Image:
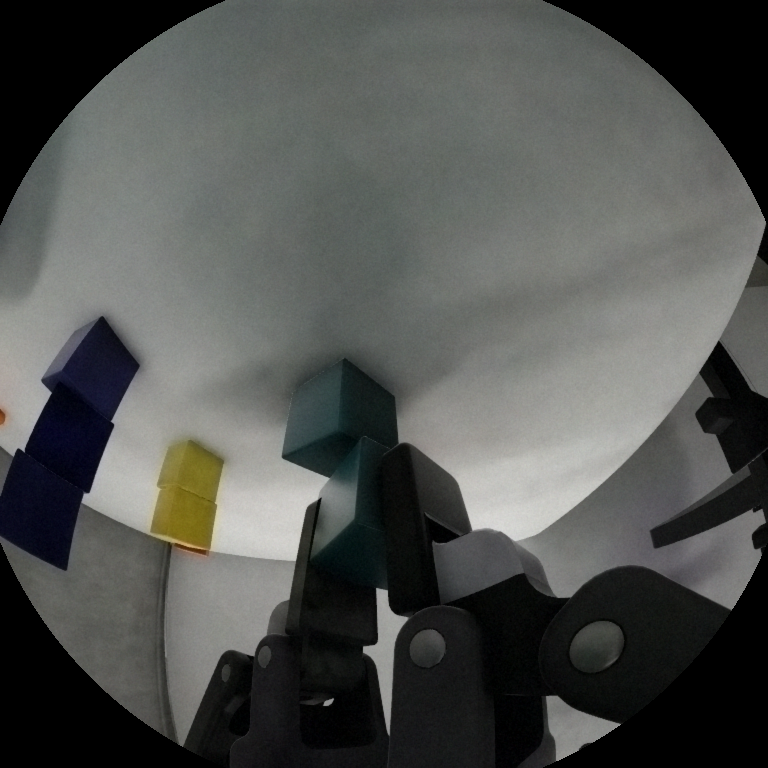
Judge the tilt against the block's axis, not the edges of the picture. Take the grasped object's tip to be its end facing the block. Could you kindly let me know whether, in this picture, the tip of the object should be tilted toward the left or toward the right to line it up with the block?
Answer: The tip should be tilted toward the left.

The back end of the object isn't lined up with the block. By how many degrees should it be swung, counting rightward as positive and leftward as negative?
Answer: +3°

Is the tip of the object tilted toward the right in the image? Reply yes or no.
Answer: yes

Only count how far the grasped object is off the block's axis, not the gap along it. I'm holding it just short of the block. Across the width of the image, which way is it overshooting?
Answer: To the right.

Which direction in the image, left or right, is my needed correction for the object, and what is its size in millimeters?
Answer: Left, 11.1 mm

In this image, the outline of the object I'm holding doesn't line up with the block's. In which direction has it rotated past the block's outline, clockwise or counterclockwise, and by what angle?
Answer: Counterclockwise, 18°.

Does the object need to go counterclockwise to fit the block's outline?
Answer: No

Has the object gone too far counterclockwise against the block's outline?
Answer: Yes

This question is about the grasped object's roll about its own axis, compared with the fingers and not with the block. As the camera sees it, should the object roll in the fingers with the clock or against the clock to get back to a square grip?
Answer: with the clock

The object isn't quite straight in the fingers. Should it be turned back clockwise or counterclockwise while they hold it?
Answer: It should be turned back clockwise, 15 degrees.

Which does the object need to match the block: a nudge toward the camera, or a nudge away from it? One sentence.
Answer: It needs a nudge away from the camera.

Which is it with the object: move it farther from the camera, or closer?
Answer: Move it farther from the camera, 1.2 mm.

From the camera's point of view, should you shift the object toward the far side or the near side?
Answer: The far side

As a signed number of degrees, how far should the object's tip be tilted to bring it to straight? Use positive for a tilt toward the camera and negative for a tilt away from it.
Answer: +23°

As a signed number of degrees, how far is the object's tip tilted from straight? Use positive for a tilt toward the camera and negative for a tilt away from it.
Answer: -23°

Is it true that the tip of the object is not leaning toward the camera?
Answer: Yes
